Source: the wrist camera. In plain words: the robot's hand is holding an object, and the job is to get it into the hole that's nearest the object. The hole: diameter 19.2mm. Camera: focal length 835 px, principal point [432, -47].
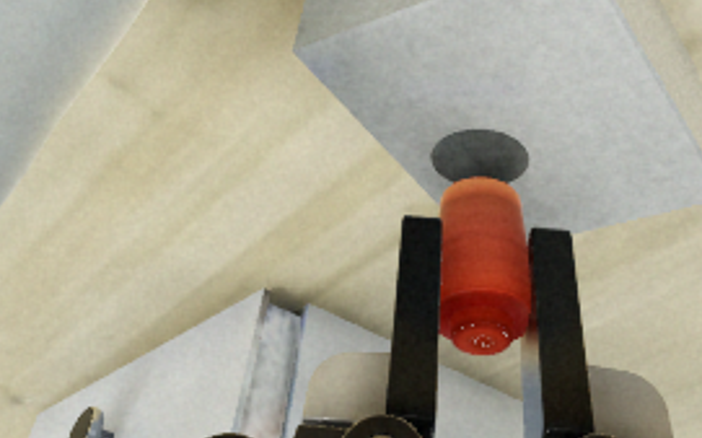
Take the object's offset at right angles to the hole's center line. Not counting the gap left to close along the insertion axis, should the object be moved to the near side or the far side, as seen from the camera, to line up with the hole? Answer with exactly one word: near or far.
near
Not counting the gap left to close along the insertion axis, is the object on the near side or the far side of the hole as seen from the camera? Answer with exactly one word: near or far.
far
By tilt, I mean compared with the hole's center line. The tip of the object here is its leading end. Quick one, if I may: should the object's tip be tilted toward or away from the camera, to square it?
Toward
